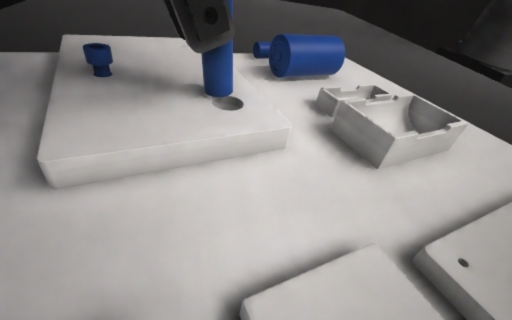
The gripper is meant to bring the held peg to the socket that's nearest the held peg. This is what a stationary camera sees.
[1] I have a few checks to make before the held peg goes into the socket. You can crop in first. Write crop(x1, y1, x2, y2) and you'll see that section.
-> crop(160, 10, 270, 120)
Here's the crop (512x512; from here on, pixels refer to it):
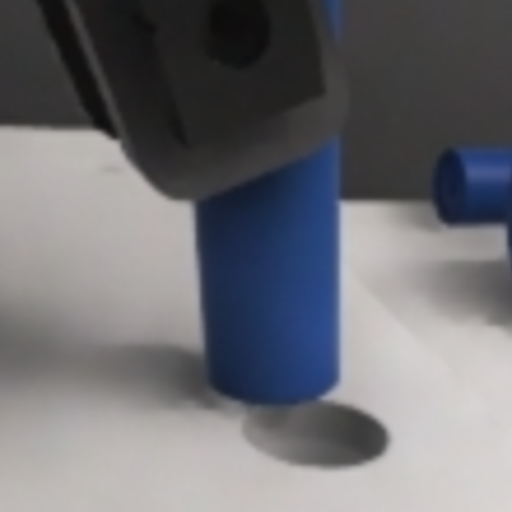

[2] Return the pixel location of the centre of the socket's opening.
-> x=315, y=430

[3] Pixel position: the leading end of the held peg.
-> x=273, y=379

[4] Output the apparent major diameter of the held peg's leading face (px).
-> 134 px

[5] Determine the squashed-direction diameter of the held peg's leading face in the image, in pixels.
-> 55 px

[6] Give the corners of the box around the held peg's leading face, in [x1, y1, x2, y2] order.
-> [206, 353, 340, 407]

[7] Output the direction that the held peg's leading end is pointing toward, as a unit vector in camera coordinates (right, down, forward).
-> [-0.05, 0.79, 0.62]

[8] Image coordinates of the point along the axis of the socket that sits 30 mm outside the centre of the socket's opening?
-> x=338, y=164

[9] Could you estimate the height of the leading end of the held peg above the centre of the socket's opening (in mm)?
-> 1 mm

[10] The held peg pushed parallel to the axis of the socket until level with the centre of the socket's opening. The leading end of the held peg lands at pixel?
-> x=272, y=390

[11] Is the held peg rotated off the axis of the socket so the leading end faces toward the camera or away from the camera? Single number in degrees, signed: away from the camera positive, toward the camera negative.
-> -1

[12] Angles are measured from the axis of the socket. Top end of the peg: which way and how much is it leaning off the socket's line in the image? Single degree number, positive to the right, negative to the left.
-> -6°

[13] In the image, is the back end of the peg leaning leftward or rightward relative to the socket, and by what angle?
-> Leftward, 6°

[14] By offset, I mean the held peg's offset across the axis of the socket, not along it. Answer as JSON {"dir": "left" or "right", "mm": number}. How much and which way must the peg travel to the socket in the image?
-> {"dir": "right", "mm": 5}

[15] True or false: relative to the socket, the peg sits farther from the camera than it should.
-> True

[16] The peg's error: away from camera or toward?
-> Away from the camera.
